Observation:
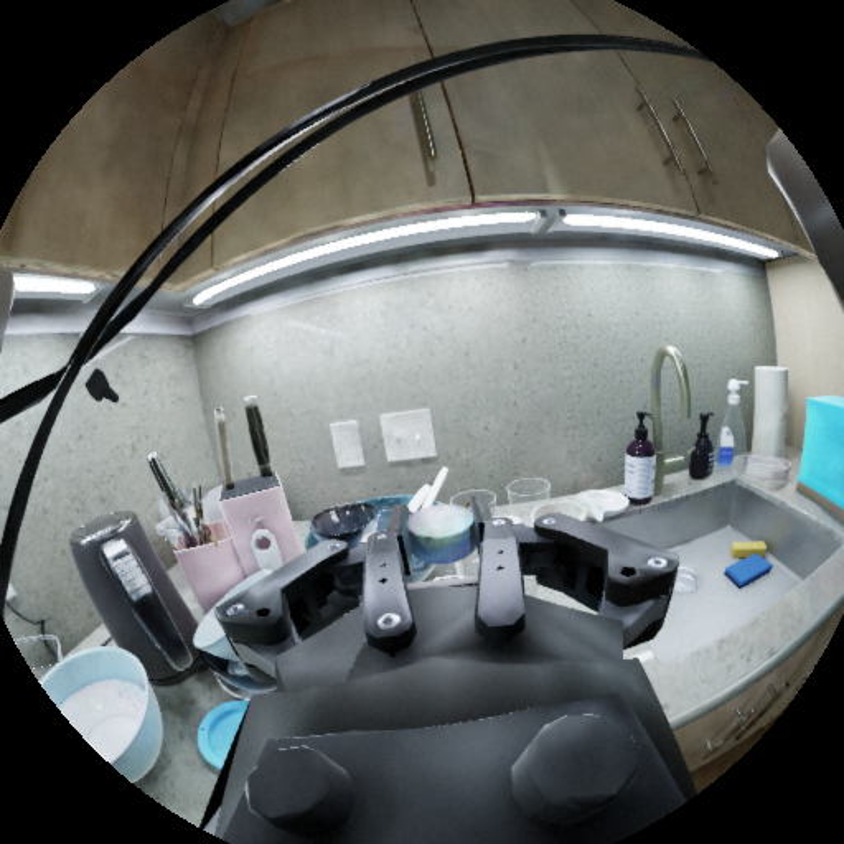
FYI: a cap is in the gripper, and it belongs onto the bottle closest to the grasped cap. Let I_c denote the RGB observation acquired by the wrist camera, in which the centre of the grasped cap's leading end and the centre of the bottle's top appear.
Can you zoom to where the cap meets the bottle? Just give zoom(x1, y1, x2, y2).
zoom(360, 490, 530, 660)
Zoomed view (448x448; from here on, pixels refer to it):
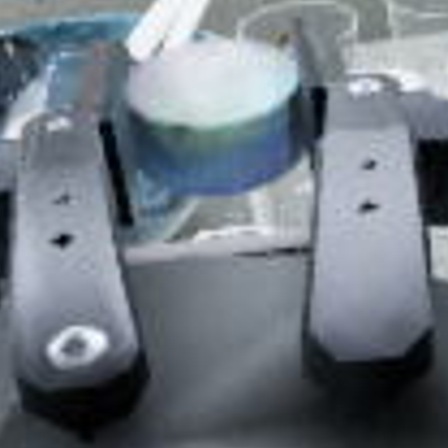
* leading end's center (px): (220, 144)
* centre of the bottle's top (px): (235, 269)
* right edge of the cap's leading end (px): (307, 131)
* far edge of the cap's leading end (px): (214, 99)
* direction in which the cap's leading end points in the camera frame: [0.13, 0.97, 0.22]
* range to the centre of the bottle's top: 16.4 cm
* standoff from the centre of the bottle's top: 19.2 mm
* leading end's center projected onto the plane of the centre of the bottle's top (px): (231, 222)
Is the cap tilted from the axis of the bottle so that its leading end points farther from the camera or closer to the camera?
farther
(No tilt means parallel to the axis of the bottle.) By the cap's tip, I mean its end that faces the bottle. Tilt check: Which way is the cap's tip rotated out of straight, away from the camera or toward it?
The tip is rotated 3° away from the camera.
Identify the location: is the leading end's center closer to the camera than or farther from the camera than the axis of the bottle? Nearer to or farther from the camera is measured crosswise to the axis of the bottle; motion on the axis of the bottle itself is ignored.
farther
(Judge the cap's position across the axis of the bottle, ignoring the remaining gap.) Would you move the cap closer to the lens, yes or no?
Yes
